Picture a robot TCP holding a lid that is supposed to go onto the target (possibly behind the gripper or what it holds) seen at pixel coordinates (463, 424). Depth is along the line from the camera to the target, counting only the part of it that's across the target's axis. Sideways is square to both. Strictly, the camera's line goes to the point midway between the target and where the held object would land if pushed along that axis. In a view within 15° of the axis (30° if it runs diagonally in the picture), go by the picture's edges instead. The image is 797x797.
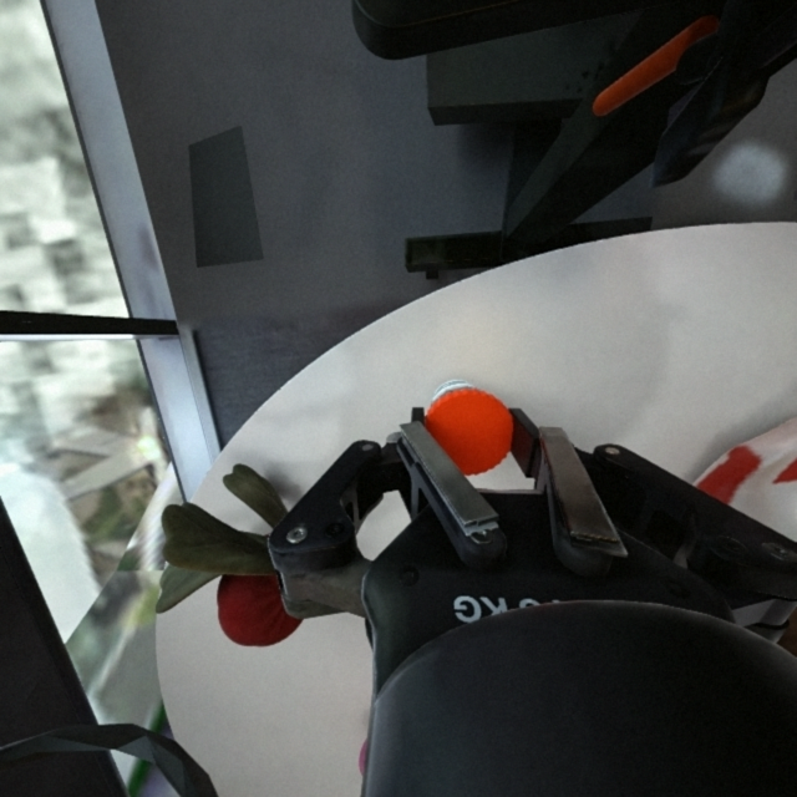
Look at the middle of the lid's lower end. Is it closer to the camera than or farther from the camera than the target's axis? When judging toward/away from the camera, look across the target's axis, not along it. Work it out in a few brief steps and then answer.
Leading end at [465, 430], target at [463, 424]
Gap along the axis ≈ 6.7 mm
Pushed straight on, it lands at [464, 427]
Its miss has a component of 3.4 px farther from the camera
Scale that way ≈ 1.59 px/mm
Offset = 3.4 / 1.59 = 2.1 mm
So: Farther
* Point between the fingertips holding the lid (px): [464, 420]
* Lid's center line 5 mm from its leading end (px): [467, 434]
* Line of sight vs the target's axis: 19 degrees
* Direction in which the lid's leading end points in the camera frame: [0.05, -0.31, 0.95]
